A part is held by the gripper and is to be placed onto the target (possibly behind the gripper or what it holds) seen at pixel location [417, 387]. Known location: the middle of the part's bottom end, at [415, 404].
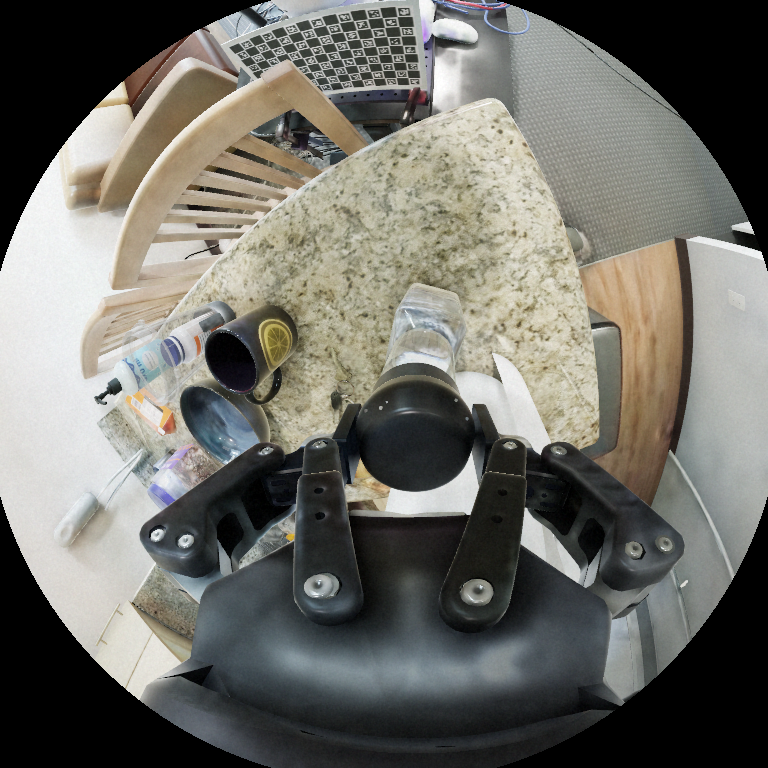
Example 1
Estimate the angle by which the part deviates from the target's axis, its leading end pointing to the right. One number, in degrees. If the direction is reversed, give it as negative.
-5

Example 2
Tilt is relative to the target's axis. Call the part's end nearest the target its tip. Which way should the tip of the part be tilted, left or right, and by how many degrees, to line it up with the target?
Right, 5 degrees

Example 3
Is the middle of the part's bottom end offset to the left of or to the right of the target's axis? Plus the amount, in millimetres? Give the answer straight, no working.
Right, 0.8 mm

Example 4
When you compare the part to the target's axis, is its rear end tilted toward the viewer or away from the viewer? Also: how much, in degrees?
Toward, 5°

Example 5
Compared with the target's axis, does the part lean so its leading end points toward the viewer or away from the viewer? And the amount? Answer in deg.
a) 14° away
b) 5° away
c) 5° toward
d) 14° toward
b
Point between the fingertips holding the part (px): [416, 418]
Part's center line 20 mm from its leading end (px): [415, 426]
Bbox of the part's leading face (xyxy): [370, 362, 460, 440]
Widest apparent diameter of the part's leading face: 90 px
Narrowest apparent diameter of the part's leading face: 78 px
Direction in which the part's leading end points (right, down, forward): [0.11, -0.44, 0.89]
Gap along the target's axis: 16.4 mm
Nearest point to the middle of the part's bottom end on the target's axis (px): [414, 403]
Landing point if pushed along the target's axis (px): [418, 388]
